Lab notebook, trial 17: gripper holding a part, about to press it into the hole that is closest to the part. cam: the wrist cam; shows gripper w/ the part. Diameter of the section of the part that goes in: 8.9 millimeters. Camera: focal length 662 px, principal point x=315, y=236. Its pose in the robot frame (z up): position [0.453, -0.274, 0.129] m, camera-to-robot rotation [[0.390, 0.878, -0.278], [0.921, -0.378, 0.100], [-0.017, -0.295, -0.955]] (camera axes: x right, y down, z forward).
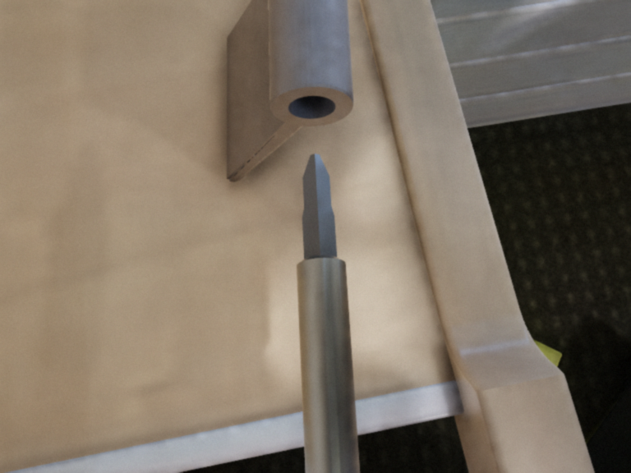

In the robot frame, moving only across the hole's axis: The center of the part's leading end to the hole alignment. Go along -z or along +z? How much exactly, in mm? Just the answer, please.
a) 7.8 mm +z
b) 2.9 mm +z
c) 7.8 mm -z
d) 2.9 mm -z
c
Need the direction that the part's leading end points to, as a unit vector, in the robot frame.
[-0.94, 0.34, -0.03]
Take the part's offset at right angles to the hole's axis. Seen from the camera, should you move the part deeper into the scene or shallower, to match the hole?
Deeper
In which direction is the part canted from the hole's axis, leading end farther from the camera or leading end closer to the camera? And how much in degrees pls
farther, 2°
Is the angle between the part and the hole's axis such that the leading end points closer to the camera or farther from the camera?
farther
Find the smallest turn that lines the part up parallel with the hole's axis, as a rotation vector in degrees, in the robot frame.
[1, 1, -1]
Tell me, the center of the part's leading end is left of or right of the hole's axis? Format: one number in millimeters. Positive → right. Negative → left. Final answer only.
0.2
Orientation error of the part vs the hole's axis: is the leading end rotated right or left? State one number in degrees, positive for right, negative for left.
-1
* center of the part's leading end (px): x=314, y=155
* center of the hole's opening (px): x=311, y=107
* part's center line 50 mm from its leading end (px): x=329, y=428
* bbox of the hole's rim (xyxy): [288, 96, 335, 118]
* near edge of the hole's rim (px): x=311, y=95
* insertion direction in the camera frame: [-0.04, -0.95, 0.30]
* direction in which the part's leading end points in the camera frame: [-0.05, -0.95, 0.32]
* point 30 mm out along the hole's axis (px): x=317, y=245
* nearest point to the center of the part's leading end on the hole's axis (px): x=314, y=171
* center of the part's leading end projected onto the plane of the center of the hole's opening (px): x=312, y=88
